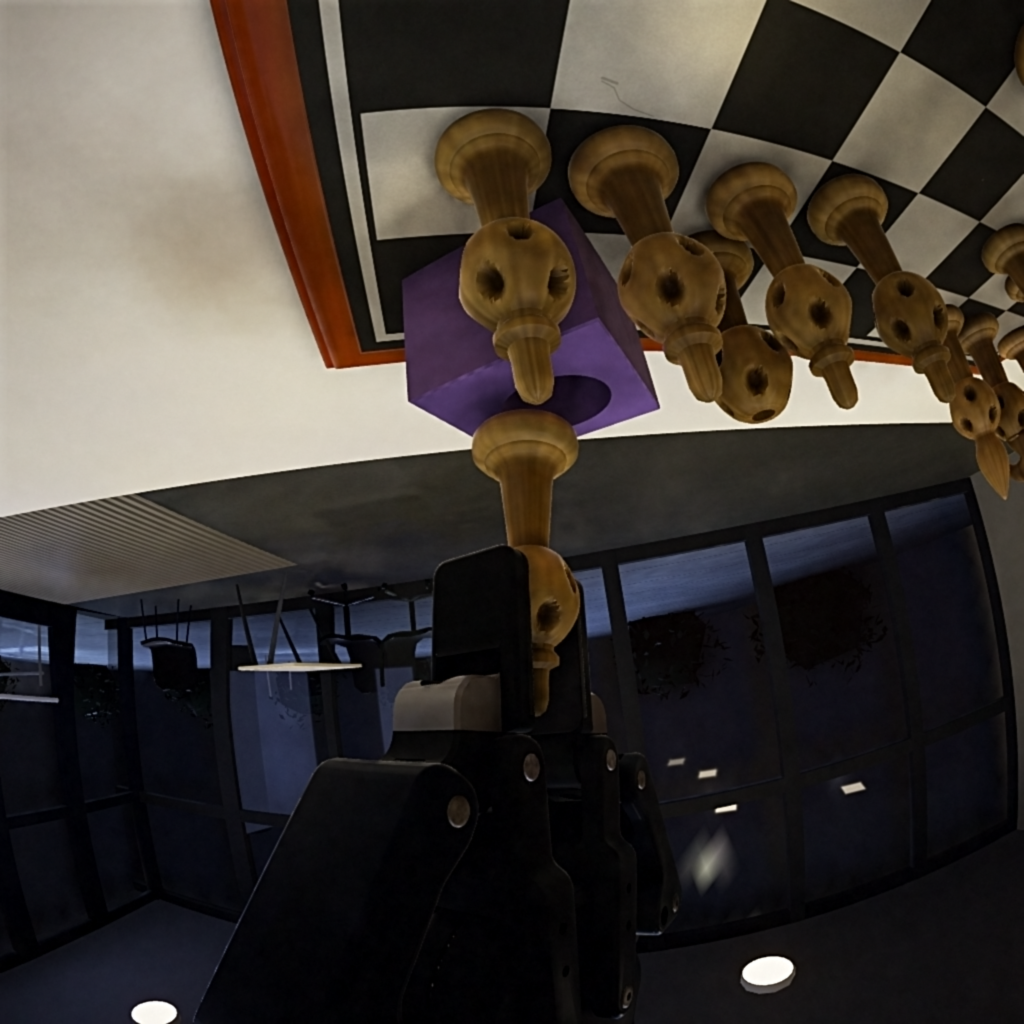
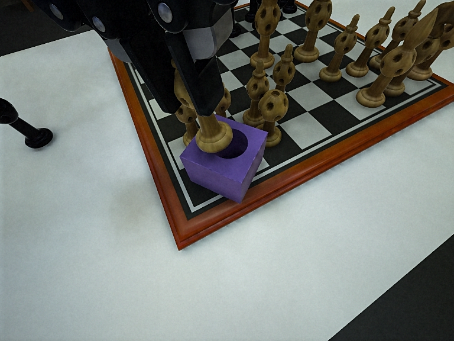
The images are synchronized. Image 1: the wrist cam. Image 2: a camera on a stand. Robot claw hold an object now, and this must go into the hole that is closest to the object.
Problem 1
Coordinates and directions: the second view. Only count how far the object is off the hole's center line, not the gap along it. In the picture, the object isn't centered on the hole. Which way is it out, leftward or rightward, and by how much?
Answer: Leftward, 10.0 mm
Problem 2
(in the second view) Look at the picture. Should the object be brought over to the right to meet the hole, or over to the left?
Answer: right
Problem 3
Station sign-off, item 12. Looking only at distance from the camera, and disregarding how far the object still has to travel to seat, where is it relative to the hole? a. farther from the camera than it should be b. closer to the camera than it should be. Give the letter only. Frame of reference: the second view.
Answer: b
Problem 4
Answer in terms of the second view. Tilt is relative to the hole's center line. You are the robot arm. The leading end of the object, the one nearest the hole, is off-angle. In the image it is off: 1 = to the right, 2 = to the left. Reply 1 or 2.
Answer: 1
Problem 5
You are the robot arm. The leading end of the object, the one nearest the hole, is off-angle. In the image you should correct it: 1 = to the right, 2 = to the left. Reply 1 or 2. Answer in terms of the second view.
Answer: 2
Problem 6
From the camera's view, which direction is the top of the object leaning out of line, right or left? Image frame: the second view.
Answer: Left
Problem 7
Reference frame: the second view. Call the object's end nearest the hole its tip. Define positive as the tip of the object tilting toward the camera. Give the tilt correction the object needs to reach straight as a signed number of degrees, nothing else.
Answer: -5
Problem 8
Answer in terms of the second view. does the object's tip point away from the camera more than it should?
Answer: no
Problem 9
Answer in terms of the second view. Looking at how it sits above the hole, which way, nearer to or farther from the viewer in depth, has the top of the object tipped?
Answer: Away from the viewer
